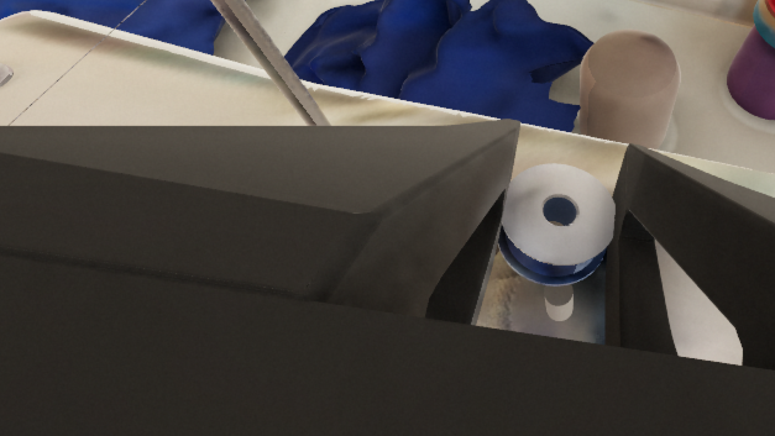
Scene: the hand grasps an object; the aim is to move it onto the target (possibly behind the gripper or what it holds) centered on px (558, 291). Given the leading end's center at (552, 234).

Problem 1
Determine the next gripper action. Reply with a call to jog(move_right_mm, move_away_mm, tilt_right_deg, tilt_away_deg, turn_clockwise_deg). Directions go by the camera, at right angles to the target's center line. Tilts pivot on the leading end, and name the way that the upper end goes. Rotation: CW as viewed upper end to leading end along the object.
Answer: jog(0.3, -9.4, -11, -7, 0)
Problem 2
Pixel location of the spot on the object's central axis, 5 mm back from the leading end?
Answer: (556, 221)
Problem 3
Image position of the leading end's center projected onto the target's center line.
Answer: (557, 282)
